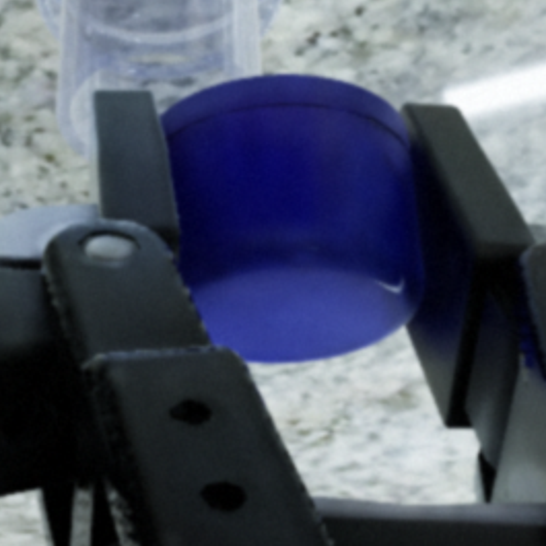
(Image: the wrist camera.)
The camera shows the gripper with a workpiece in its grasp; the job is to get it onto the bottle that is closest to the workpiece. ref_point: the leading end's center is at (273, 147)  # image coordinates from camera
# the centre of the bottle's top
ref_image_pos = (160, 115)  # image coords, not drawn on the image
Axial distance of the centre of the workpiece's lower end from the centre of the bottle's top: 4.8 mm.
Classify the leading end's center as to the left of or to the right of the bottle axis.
right
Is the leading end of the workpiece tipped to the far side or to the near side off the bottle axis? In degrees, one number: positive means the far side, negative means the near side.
-8
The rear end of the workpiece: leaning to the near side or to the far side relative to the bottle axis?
far side
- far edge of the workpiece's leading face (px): (271, 211)
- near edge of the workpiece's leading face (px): (275, 72)
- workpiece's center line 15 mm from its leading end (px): (282, 261)
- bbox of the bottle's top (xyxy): [56, 43, 264, 179]
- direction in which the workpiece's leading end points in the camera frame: [0.00, -0.84, 0.55]
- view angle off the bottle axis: 49 deg
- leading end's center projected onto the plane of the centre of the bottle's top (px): (271, 116)
